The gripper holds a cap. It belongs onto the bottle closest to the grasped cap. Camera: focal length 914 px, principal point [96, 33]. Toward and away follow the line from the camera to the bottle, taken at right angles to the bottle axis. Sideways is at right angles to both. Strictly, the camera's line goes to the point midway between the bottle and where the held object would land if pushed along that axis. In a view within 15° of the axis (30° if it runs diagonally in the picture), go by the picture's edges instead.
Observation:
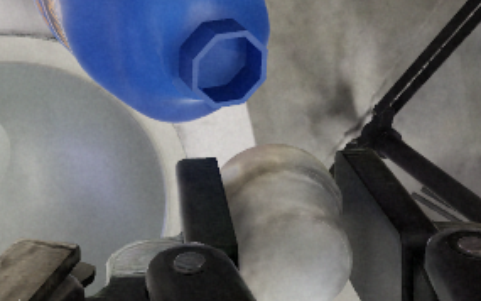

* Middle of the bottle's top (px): [230, 70]
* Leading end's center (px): [271, 203]
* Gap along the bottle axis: 39.6 mm
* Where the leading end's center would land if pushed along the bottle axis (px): [190, 111]

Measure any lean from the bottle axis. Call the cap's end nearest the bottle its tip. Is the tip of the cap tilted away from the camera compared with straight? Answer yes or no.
yes

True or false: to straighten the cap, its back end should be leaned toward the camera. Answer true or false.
false

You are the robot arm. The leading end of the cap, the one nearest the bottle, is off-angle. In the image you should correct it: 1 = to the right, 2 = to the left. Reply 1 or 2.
2

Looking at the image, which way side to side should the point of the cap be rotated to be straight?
Left
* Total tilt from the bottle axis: 20°
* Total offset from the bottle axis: 13.1 mm
